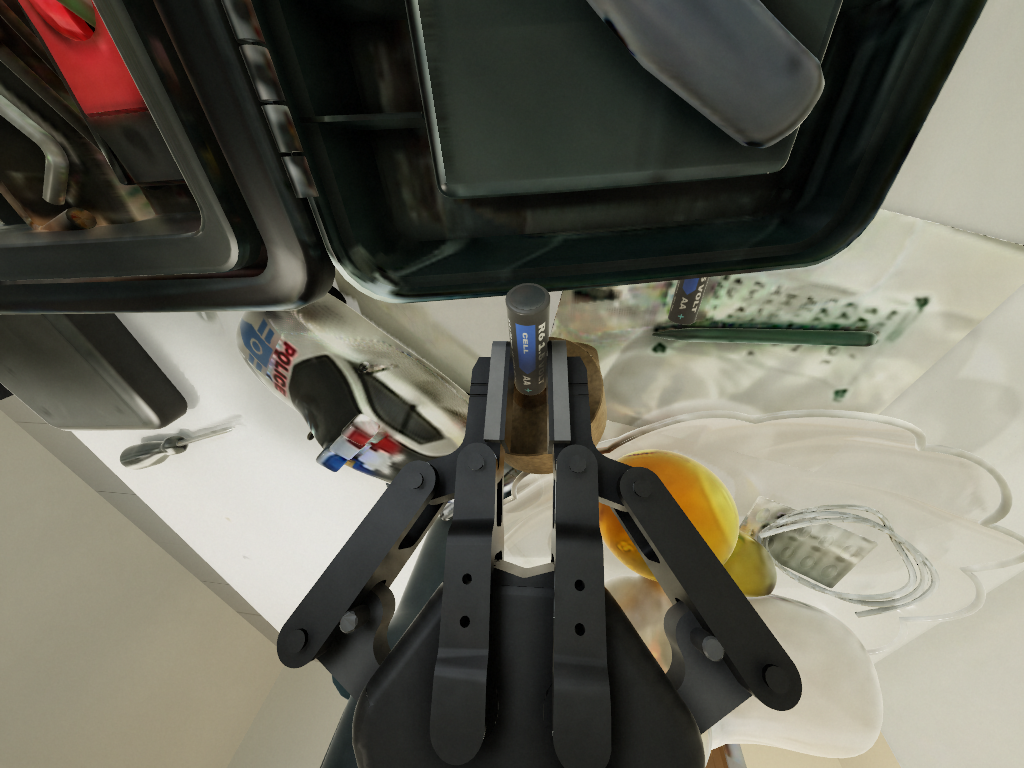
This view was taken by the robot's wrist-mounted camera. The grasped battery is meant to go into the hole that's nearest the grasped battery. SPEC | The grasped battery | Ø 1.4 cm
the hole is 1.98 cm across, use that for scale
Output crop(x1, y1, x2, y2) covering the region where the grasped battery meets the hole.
crop(430, 270, 610, 450)
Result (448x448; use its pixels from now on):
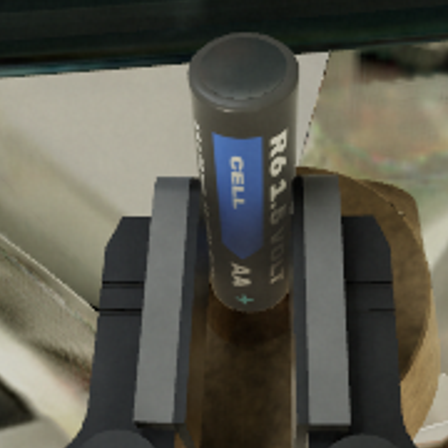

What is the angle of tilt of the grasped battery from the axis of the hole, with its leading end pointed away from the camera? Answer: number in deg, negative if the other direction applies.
5

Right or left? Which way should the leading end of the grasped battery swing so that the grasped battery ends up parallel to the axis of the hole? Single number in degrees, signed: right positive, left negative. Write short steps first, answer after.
Leading end at [251, 282]
30 mm back along its center line: [246, 169]
If it were straight, that would be at [199, 174]
The difference has a component of 44.4 px right
At about 6.92 px/mm, that's 44.4 / 6.92 = 6.4 mm
Its tail end leans asin(6.4 / 30) = 12° that way, so its leading end points left
Final answer: 12

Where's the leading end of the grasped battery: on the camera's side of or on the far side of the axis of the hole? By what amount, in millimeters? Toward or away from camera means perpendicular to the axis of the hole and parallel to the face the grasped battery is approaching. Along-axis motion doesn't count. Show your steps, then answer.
Leading end at [251, 282], hole at [254, 297]
Gap along the axis ≈ 8.7 mm
Pushed straight in, it lands at [262, 307]
Its miss has a component of 12.3 px towards the camera
Scale that way ≈ 4.49 px/mm
Offset = 12.3 / 4.49 = 2.7 mm
Final answer: 2.7 mm to the camera's side

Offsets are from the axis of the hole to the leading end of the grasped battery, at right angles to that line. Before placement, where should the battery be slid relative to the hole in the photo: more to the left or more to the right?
It should be slid more to the left.
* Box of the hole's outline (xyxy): [203, 253, 306, 345]
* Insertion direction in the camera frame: [0.30, 0.52, 0.80]
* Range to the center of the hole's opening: 15.2 cm
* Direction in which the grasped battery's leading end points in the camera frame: [0.07, 0.54, 0.84]
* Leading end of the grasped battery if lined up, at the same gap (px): [242, 272]
